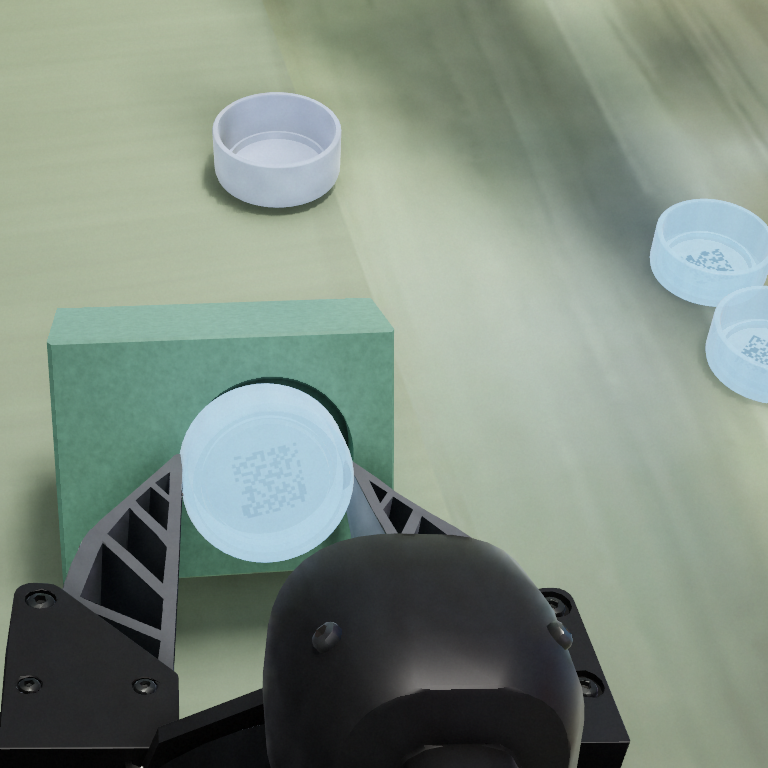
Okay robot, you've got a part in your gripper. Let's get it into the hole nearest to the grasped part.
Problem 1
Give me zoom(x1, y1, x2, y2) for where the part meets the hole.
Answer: zoom(70, 360, 390, 680)
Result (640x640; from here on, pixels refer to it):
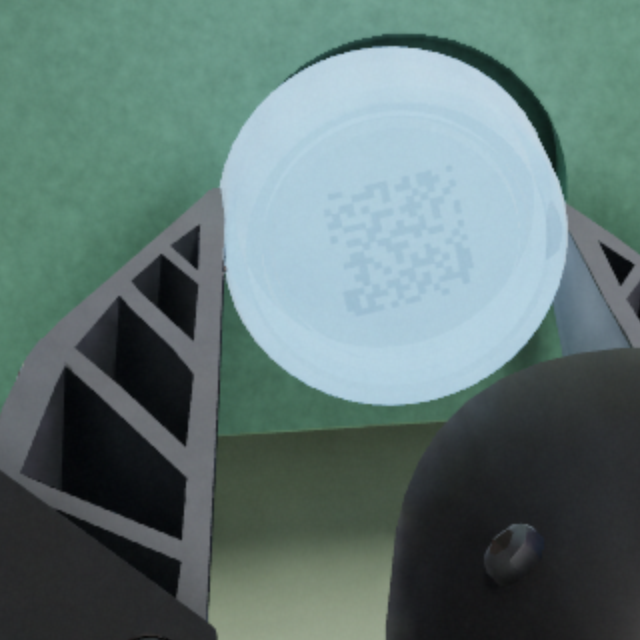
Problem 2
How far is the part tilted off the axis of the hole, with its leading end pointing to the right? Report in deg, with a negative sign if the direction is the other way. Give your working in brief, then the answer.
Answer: Leading end at (386, 206)
10 mm back along its center line: (396, 241)
If it were straight, that would be at (394, 240)
The difference has a component of 2.1 px to the right
At about 10.69 px/mm, that's 2.1 / 10.69 = 0.2 mm
Its tail end leans asin(0.2 / 10) = 1° that way, so its leading end points to the left
So: -1
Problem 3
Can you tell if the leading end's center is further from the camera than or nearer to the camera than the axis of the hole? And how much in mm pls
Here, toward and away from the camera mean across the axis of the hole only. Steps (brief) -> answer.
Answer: Leading end at (386, 206), hole at (401, 195)
Gap along the axis ≈ 3.8 mm
Pushed straight in, it lands at (383, 194)
Its miss has a component of 5.8 px nearer to the camera
Scale that way ≈ 9.57 px/mm
Offset = 5.8 / 9.57 = 0.6 mm
So: 0.6 mm nearer
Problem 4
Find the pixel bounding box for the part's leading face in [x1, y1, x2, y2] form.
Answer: [218, 46, 551, 361]
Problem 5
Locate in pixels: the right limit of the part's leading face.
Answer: (547, 163)
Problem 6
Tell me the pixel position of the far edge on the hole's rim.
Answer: (439, 347)
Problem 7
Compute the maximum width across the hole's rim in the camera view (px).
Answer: 338
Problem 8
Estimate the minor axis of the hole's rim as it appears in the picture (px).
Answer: 316
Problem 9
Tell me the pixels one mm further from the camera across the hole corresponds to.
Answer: 9.6
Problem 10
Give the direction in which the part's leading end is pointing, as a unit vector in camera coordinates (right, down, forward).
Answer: [-0.18, -0.27, 0.95]
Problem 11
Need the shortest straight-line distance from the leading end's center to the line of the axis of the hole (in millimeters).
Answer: 1.8
